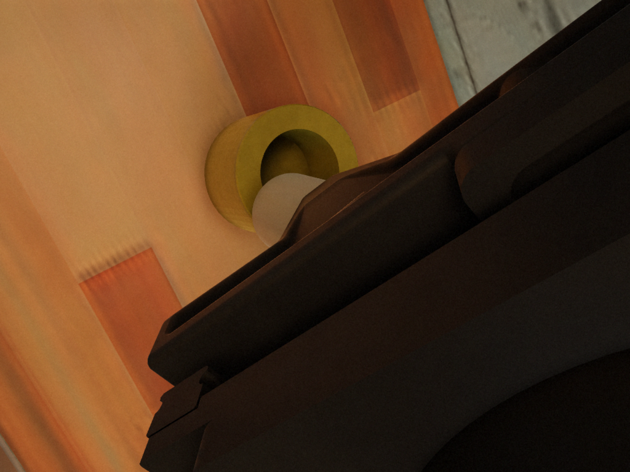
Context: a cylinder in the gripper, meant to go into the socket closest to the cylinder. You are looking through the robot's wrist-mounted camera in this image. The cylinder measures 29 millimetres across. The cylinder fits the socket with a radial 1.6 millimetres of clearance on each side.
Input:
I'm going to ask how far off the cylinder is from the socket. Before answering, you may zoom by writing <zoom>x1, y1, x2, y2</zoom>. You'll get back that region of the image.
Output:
<zoom>110, 50, 440, 380</zoom>
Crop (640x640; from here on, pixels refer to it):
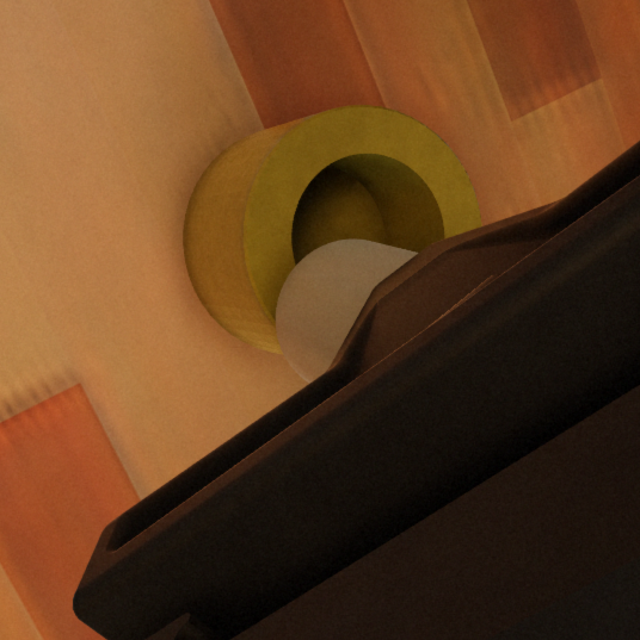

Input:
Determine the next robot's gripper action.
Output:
Tilt the cylinder's rear end 6° toward the top of the picture and 6° further from the camera, pivoting on its leading end. Move the cylinder 15 mm toward the top of the picture and 5 mm further from the camera. Then guide it straight in.

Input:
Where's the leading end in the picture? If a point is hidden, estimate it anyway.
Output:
(351, 317)

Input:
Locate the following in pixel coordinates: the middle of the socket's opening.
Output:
(370, 238)

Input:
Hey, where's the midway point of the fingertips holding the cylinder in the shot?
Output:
(478, 337)

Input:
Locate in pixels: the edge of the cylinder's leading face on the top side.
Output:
(356, 238)

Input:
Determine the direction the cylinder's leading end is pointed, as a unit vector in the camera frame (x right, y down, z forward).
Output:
[-0.34, -0.18, 0.92]

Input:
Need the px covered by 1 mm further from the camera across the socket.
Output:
4.8

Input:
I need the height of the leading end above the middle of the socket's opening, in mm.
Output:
4

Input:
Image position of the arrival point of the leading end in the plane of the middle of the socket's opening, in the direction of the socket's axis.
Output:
(341, 315)

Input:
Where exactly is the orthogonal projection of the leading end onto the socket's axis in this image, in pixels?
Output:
(380, 238)
